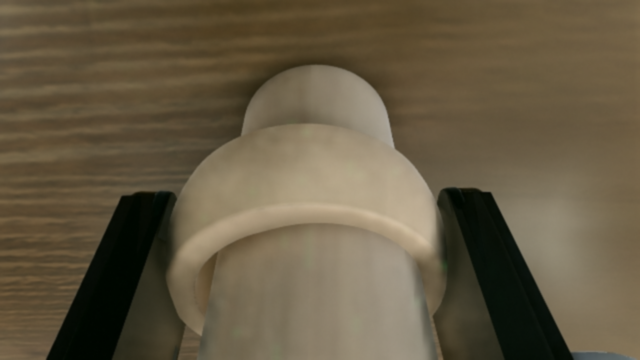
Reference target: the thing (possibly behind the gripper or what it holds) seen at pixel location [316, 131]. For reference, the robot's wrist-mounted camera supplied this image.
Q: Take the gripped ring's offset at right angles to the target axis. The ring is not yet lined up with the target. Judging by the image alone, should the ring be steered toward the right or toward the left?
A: Toward the right
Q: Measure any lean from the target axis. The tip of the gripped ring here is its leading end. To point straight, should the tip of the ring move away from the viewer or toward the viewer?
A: away
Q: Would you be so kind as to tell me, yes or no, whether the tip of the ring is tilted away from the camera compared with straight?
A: No
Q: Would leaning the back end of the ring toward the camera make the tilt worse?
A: No
